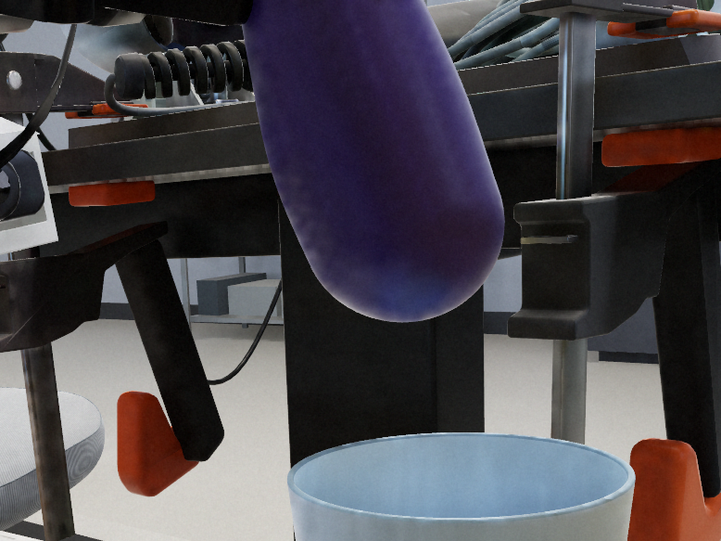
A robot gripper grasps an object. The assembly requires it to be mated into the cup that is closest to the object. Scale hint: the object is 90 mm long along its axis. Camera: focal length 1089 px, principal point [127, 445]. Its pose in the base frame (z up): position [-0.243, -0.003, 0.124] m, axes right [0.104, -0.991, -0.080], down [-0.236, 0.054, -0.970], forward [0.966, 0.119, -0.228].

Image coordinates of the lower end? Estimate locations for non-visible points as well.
[435, 316]

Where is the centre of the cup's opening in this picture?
[453, 470]

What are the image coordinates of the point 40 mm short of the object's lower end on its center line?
[353, 71]

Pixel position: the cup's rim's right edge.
[626, 468]

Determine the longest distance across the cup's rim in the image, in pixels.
332 px

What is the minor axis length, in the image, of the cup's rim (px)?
84 px

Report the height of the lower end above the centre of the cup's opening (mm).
21.0 mm

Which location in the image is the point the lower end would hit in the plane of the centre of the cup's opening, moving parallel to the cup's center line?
[437, 450]

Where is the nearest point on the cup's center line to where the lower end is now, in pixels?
[451, 326]

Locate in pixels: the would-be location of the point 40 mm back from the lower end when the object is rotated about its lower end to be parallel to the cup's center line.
[430, 40]

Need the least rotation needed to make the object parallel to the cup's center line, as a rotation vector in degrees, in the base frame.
[15, -14, 0]

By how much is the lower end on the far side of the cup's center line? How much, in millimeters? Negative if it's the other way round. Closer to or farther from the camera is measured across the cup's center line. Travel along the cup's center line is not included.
+11.7

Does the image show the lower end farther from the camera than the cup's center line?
Yes

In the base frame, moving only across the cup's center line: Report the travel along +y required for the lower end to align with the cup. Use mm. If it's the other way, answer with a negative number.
-0.3

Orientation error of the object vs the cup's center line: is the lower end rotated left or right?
Right

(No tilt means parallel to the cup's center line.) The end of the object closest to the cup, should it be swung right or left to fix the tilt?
It should be swung left.

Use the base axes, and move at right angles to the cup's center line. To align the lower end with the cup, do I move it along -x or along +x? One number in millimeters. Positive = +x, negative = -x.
-11.9

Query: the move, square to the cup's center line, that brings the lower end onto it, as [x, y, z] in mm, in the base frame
[-11.9, -0.3, 0.0]

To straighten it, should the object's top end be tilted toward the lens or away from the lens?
Toward the lens, 12.0 degrees.

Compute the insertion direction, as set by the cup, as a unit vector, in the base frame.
[0.00, 0.00, -1.00]
